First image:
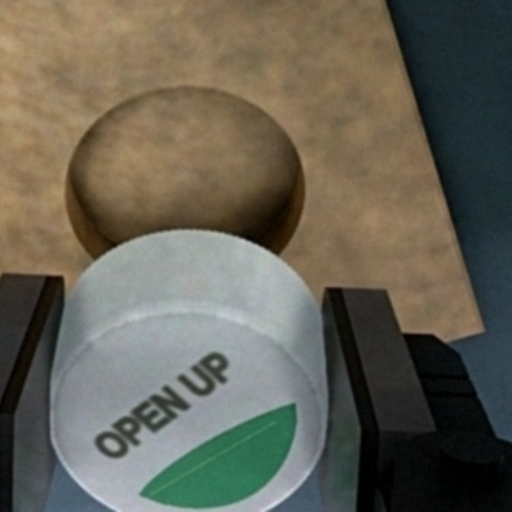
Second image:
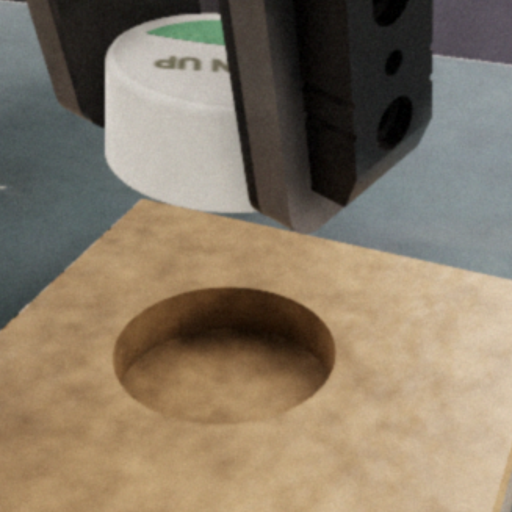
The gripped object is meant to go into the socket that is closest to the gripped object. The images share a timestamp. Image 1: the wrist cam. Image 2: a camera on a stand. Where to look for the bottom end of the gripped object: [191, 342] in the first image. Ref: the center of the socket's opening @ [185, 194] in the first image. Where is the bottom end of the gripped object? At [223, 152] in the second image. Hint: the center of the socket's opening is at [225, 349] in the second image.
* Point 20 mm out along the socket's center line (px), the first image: [187, 275]
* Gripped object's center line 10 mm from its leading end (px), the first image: [188, 399]
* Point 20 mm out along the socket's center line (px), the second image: [223, 236]
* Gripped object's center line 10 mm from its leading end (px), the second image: [227, 84]
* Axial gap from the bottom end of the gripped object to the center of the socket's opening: 32.9 mm
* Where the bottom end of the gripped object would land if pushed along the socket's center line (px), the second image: [227, 347]
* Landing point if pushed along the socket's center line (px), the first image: [187, 197]
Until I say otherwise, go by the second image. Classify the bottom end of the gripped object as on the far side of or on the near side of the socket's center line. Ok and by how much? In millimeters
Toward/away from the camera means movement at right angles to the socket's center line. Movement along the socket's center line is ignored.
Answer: Far side, 0.6 mm
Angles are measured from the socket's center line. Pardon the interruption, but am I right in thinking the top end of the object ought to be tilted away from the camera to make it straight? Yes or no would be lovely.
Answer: Yes
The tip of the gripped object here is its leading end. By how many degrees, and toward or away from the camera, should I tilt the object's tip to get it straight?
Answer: 2 degrees, toward the camera.
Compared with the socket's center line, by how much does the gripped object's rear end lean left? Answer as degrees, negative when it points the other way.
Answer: -3
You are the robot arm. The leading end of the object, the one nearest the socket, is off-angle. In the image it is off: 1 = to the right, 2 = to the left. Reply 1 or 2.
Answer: 2
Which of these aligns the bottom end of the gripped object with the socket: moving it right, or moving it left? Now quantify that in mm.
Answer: Left, 0.2 mm
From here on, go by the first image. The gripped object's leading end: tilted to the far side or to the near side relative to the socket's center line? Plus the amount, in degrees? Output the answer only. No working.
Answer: Near side, 1 deg
